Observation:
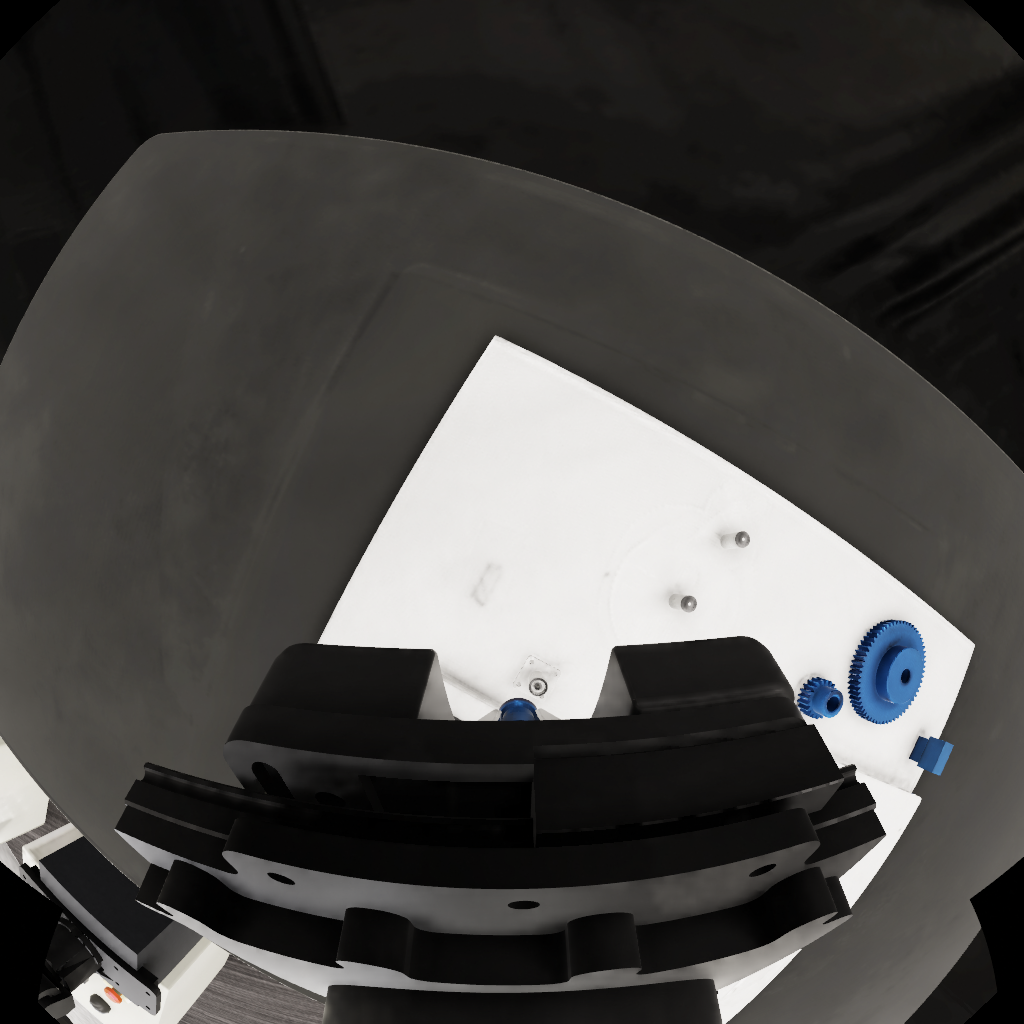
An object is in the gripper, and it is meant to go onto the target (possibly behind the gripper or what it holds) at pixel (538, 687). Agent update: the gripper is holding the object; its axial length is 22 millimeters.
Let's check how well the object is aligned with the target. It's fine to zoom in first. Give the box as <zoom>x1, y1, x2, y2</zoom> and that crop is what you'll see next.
<zoom>470, 650, 580, 760</zoom>
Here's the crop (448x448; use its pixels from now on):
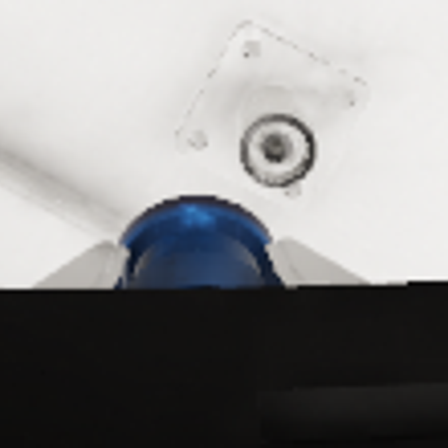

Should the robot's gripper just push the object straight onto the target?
No. Tilt the object's rear end 14.0° toward the top of the picture, pivoting on its leading end. Move the object 8.9 mm to the right. Then slide it straight on.
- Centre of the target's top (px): (278, 152)
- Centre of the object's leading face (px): (196, 260)
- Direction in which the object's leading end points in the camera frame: [0.00, -0.13, 0.99]

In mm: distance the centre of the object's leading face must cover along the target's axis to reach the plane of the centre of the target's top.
Hard to tell when looking along the axis: probably 32 to 54 mm. A look from the side would help.
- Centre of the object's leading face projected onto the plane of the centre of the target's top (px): (195, 157)
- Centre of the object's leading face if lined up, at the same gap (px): (296, 254)
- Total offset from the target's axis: 8.9 mm
